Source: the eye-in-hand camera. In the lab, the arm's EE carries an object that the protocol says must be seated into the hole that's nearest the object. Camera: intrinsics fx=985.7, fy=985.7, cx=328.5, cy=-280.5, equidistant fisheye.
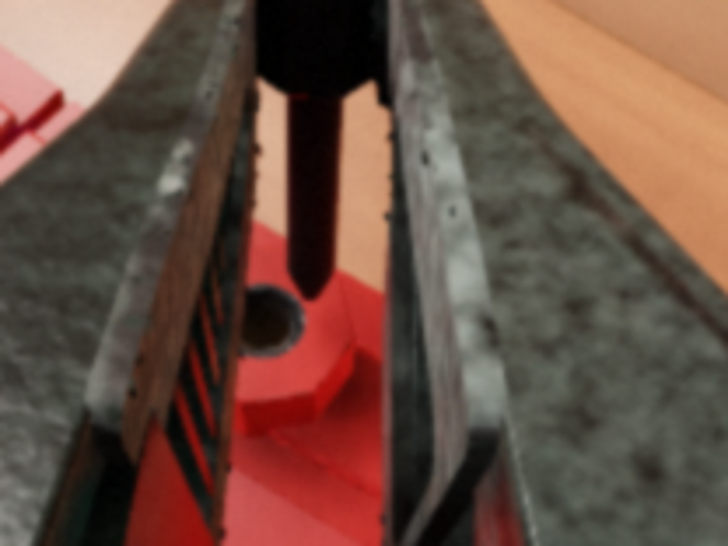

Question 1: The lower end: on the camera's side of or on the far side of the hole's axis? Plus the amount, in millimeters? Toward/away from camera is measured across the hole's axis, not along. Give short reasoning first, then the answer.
Lower end at [310, 295], hole at [262, 320]
Gap along the axis ≈ 3.7 mm
Pushed straight in, it lands at [310, 306]
Its miss has a component of 12.8 px away from the camera
Scale that way ≈ 6.86 px/mm
Offset = 12.8 / 6.86 = 1.9 mm
Answer: 1.9 mm to the far side

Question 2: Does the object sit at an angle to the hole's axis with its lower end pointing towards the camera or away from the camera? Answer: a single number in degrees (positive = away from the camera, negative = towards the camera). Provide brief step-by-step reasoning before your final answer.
Lower end at [310, 295]
30 mm back along its center line: [314, 126]
If it were straight, that would be at [310, 178]
The difference has a component of 55.9 px away from the camera
At about 7.94 px/mm, that's 55.9 / 7.94 = 7.0 mm
Its top leans asin(7.0 / 30) = 13° that way, so its lower end points towards the camera
Answer: -13
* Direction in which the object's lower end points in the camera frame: [-0.03, 0.95, 0.32]
